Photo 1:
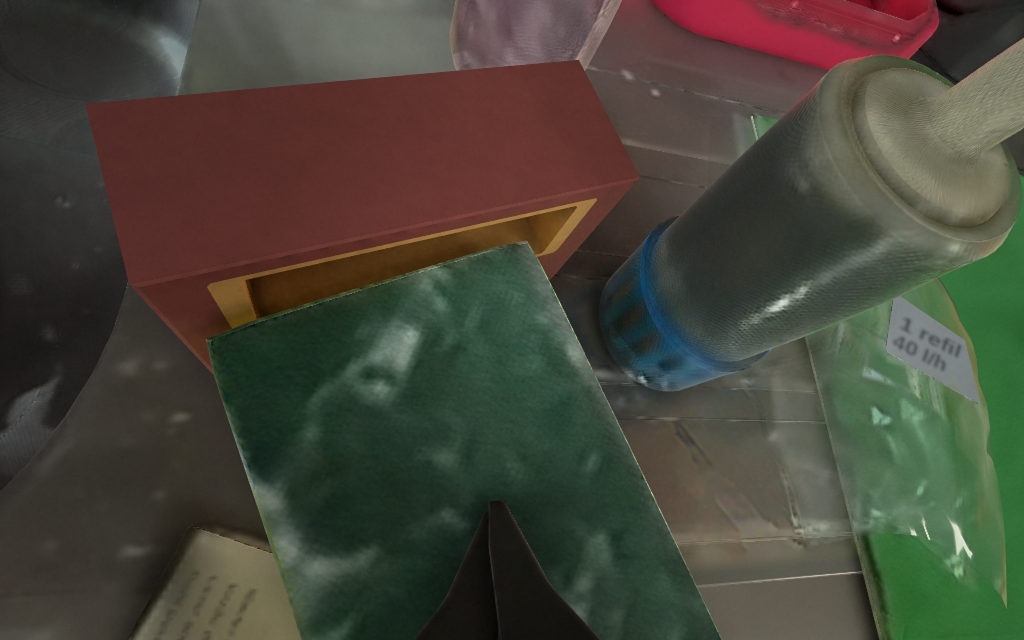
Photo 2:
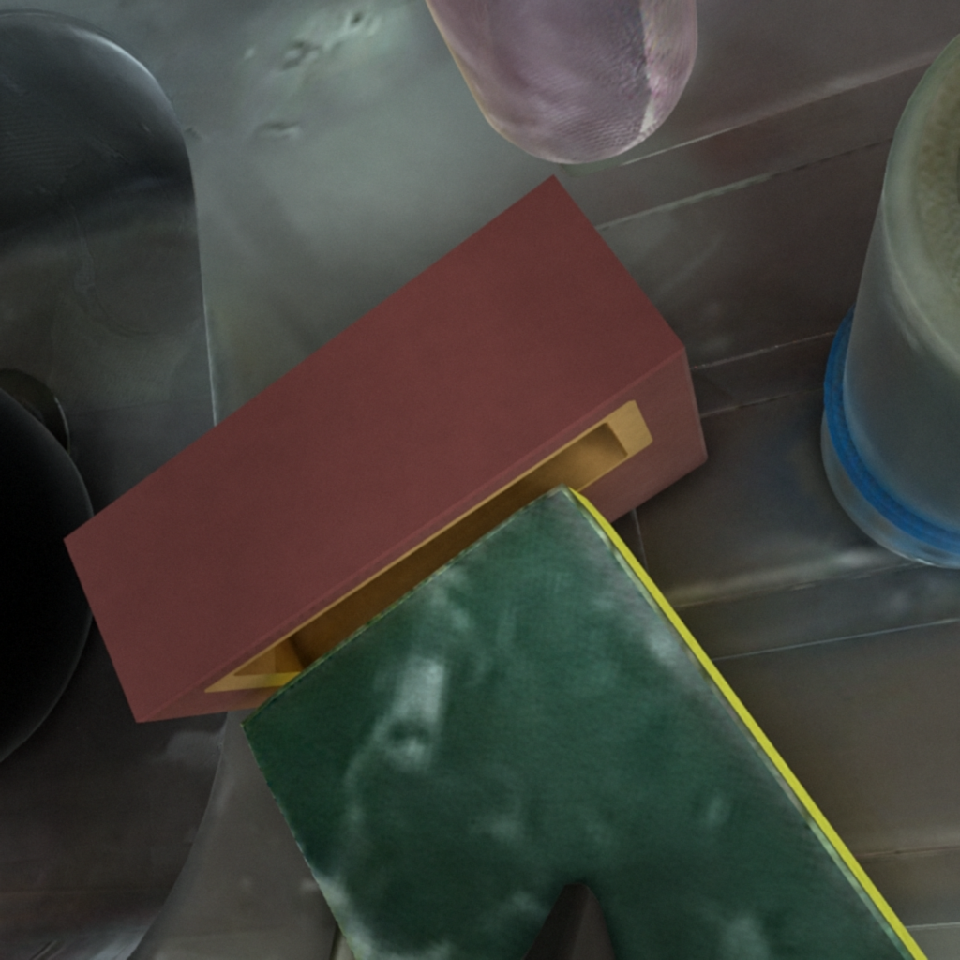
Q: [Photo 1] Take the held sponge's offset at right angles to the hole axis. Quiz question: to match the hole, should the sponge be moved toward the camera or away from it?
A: Toward it
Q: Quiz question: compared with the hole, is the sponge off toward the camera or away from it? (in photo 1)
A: Away from it
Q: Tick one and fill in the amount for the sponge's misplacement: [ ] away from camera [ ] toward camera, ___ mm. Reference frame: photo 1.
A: Away from camera, 6 mm
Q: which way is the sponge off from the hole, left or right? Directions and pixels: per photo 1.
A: left
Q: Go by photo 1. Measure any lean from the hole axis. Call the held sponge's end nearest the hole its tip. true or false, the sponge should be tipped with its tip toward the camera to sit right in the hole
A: false
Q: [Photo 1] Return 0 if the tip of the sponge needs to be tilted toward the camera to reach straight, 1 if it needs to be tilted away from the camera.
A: 1
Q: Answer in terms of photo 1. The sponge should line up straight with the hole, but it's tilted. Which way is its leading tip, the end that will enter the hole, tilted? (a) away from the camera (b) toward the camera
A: b
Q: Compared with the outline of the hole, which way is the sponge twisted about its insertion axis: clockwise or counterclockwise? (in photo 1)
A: It's twisted counterclockwise.
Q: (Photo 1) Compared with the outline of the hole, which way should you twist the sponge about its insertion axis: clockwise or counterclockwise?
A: Twist it clockwise.
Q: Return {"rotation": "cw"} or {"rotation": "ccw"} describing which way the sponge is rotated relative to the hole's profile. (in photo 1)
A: {"rotation": "ccw"}
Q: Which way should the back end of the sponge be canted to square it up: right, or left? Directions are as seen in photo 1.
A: It should be canted left.
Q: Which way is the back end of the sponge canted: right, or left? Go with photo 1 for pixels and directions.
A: It's canted right.
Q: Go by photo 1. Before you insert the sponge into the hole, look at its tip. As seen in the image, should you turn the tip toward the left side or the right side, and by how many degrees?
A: The right side, 2 degrees
